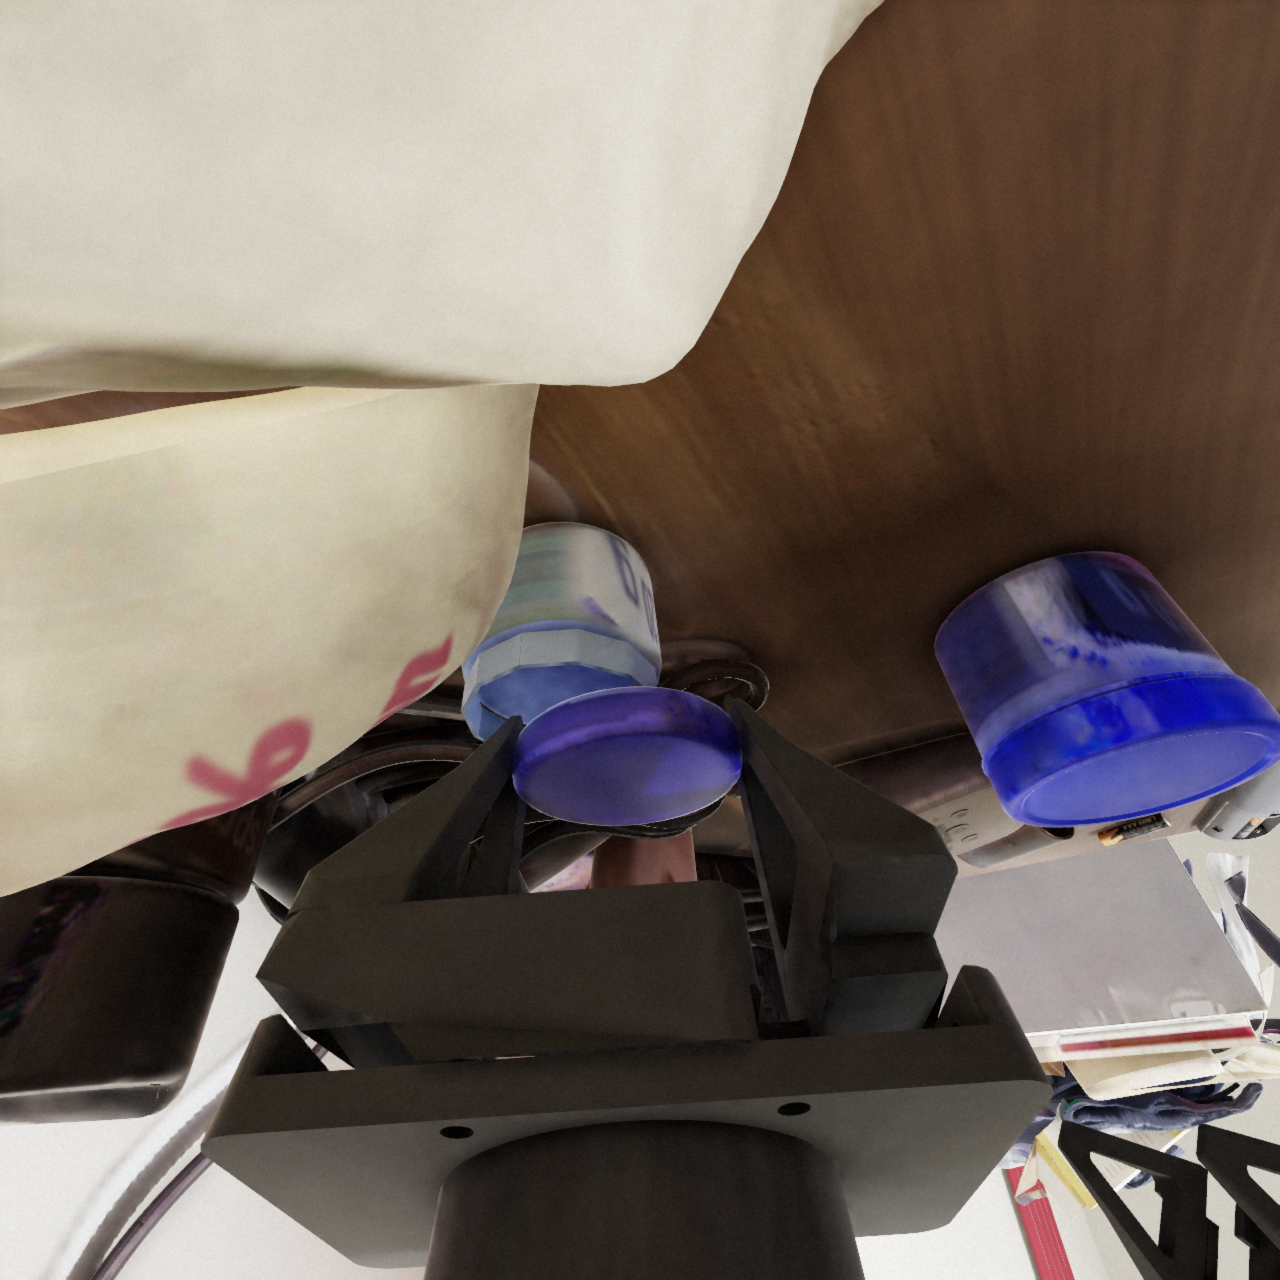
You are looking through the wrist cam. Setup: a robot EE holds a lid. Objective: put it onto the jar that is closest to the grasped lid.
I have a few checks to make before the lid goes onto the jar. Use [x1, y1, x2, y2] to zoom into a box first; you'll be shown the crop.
[260, 390, 880, 1010]
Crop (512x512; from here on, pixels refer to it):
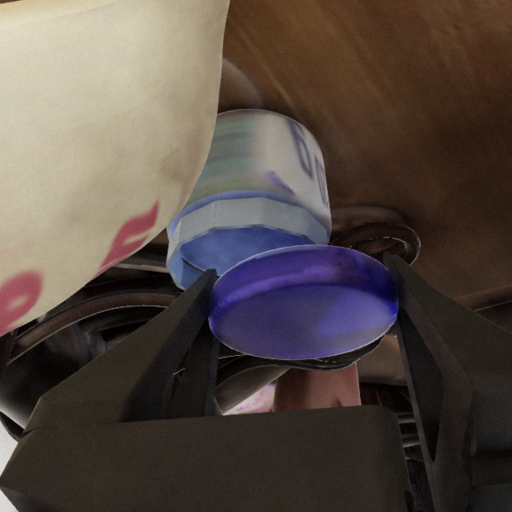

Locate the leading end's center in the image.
(304, 290)

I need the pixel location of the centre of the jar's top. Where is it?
(250, 271)

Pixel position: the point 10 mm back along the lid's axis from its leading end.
(305, 318)

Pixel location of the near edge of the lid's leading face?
(308, 240)

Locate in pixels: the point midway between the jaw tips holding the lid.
(303, 275)

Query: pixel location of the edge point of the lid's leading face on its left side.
(215, 292)

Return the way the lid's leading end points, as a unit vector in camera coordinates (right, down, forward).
[-0.06, -0.78, 0.62]

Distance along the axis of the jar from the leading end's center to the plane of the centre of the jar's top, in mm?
6.1 mm

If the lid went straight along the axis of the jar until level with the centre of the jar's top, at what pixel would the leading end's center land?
(303, 273)

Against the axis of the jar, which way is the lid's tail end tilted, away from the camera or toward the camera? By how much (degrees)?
0°

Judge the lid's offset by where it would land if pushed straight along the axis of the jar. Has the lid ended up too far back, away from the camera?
Yes

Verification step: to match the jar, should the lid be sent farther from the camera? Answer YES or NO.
NO
